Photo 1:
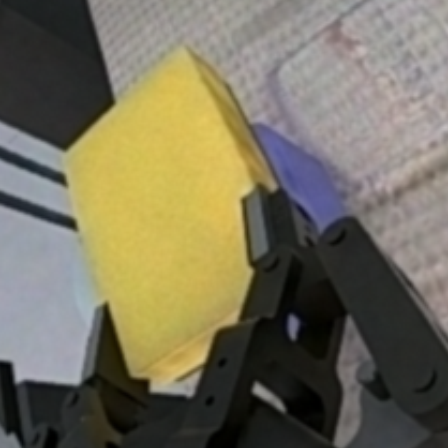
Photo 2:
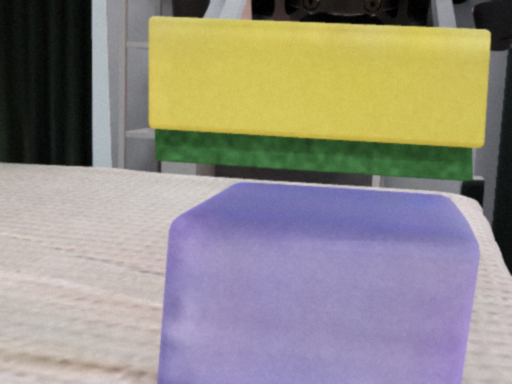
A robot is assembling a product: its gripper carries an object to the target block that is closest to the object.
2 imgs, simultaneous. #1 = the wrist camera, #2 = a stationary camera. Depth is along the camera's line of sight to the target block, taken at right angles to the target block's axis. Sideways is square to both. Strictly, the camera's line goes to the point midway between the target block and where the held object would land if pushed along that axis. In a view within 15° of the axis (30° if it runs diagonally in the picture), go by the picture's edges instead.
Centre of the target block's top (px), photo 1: (214, 229)
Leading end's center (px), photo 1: (204, 224)
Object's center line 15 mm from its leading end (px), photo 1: (178, 212)
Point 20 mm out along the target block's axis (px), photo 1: (184, 215)
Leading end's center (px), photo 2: (323, 145)
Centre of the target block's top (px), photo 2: (333, 203)
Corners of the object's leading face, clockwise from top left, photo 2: (150, 160), (234, 123), (434, 135), (476, 183)
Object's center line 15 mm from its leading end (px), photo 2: (326, 89)
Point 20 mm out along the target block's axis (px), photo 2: (337, 128)
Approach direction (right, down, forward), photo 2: [-0.04, 0.99, 0.16]
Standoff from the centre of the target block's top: 14.8 mm
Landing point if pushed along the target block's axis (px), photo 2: (320, 199)
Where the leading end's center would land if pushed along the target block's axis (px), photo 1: (226, 234)

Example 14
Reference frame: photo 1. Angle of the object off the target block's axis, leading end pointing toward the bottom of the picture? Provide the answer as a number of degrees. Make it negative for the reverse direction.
0

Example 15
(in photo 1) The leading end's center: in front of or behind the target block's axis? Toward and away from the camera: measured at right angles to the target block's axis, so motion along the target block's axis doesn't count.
In front

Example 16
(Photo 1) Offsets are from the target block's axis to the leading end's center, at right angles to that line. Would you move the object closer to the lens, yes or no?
No

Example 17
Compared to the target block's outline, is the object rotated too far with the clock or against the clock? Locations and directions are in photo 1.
against

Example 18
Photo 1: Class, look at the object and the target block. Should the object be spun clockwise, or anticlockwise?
clockwise

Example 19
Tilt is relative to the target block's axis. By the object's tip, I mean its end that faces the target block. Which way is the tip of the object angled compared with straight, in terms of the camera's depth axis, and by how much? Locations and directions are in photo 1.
Toward the camera, 2°

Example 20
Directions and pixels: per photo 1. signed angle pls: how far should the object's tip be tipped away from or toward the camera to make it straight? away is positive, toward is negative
+2°
